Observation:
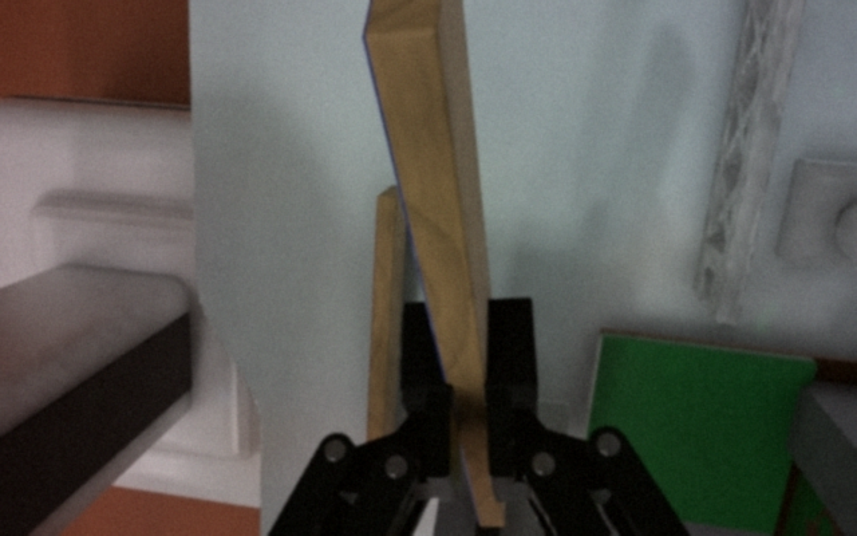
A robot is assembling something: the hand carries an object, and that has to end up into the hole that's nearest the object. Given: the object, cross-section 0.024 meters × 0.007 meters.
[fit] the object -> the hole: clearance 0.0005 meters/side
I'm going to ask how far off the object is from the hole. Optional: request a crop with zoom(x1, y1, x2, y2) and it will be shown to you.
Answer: zoom(360, 246, 650, 536)
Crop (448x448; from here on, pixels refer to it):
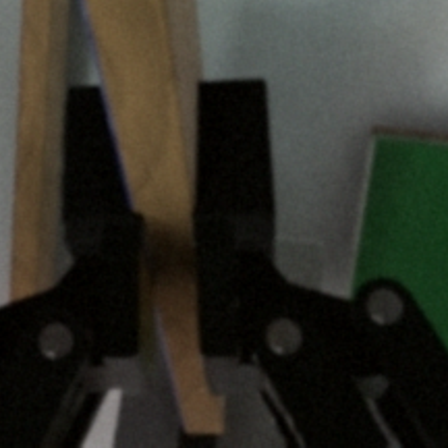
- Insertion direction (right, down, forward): [0.02, 0.66, 0.75]
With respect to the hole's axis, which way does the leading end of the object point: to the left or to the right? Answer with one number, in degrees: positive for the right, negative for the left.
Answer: 5.2
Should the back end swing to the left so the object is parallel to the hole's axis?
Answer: No
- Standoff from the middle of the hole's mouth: 10.2 mm
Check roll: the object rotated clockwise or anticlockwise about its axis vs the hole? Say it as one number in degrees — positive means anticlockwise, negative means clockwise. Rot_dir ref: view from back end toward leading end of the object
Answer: 4.8
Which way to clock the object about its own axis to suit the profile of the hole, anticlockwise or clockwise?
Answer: Clockwise
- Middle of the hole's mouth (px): (203, 386)
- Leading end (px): (205, 364)
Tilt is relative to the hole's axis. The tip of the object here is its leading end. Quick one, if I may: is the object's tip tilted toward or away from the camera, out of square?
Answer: Away
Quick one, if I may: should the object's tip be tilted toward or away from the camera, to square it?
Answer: Toward
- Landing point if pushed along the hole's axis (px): (202, 387)
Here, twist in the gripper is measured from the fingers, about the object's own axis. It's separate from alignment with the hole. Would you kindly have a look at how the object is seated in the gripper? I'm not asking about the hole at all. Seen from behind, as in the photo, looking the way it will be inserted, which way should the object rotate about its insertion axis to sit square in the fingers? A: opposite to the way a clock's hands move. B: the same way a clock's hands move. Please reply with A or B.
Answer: A
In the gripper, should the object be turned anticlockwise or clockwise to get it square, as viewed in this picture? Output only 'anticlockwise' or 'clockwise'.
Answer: anticlockwise
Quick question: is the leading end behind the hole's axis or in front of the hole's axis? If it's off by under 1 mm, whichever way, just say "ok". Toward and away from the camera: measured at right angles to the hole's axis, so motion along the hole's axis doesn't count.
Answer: ok
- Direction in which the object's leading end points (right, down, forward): [0.13, 0.59, 0.80]
